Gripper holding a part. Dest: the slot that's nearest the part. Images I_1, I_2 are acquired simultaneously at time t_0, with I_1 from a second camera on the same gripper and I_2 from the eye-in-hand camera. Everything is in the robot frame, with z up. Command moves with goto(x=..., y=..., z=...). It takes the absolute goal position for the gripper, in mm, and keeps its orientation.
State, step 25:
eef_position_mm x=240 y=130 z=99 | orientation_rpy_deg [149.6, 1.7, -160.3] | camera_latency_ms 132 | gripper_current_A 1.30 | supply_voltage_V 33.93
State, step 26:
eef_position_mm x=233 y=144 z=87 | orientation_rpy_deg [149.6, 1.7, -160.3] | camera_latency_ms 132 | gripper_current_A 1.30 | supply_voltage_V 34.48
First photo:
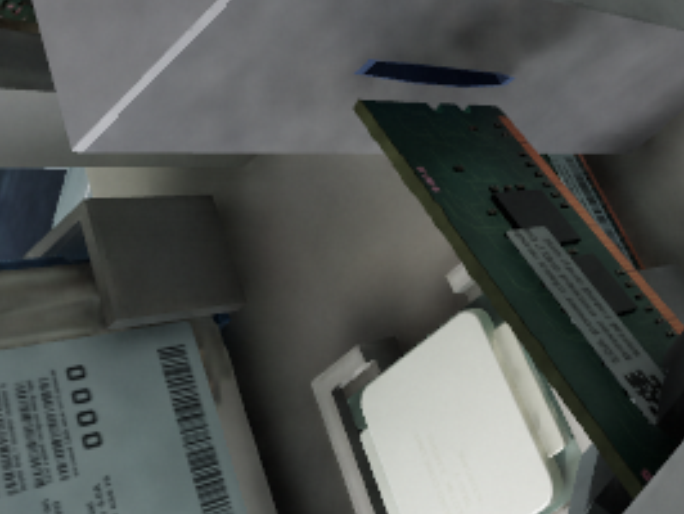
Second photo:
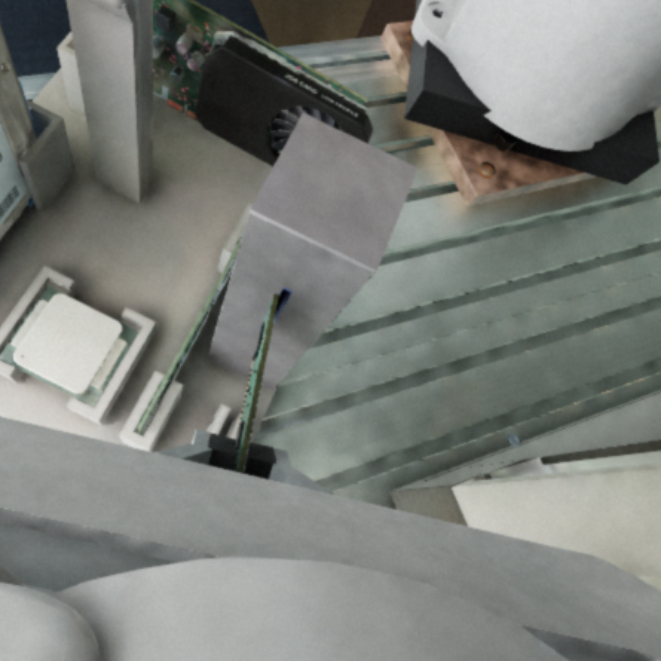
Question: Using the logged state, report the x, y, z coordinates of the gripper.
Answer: x=233 y=144 z=87
